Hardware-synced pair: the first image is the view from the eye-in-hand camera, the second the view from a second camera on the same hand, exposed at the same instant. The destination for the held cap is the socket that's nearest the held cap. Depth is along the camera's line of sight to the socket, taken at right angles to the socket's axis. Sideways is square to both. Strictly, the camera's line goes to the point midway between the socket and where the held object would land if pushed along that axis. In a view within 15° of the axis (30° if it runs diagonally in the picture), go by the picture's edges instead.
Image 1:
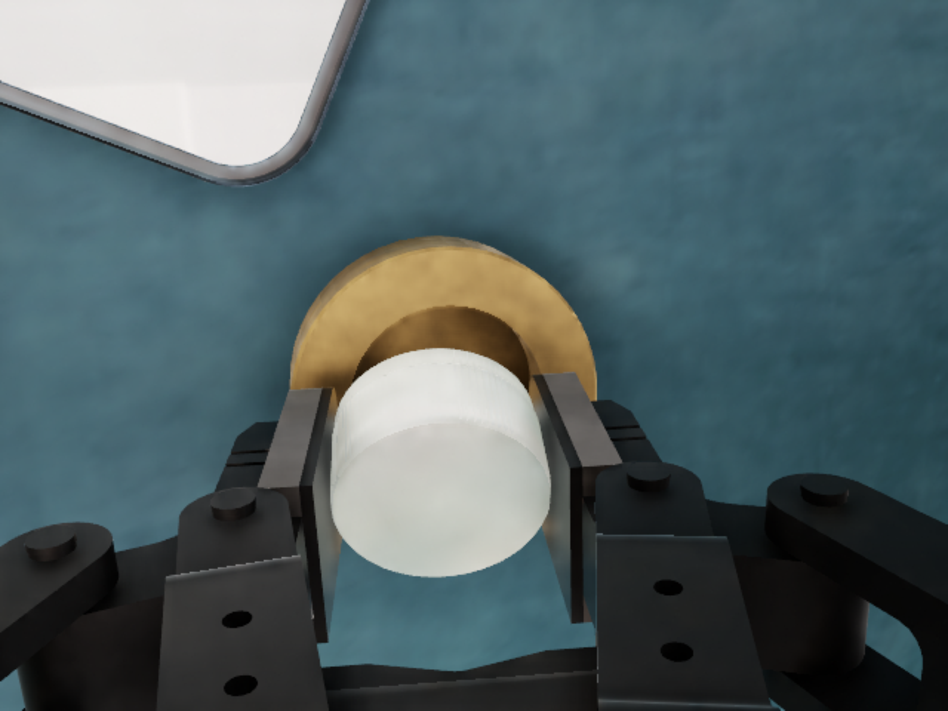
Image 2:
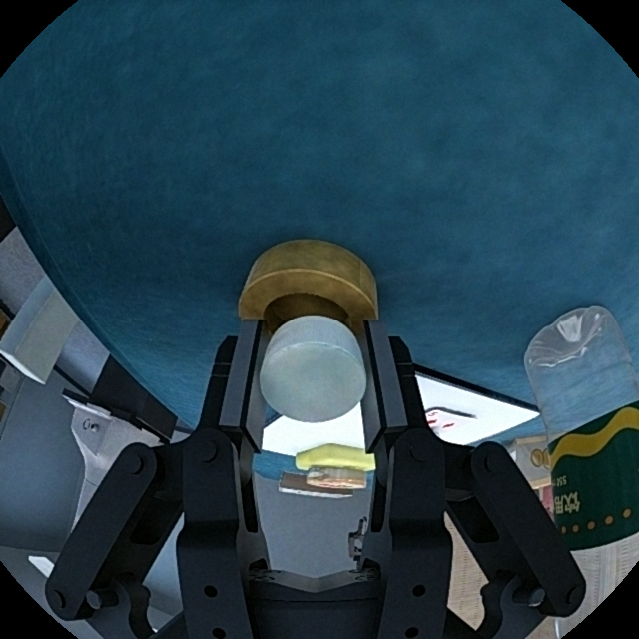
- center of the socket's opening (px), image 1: (448, 402)
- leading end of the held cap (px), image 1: (435, 427)
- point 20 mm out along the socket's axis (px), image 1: (468, 438)
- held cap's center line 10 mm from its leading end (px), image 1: (439, 473)
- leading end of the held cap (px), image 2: (313, 356)
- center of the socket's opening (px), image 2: (306, 324)
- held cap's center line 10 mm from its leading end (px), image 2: (313, 374)
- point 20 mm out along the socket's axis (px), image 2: (298, 373)
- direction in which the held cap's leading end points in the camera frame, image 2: [-0.01, -0.45, 0.89]
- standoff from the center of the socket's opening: 13 mm
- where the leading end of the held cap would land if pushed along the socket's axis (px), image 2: (317, 325)
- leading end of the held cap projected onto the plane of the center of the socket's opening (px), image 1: (424, 404)
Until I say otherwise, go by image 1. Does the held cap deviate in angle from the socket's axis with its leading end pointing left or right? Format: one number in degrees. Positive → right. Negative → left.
14.1
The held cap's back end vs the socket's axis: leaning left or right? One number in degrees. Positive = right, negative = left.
-14.1
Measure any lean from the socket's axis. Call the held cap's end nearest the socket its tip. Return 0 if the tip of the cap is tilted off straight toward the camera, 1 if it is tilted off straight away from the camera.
0
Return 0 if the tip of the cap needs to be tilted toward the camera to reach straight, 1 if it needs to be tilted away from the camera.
1
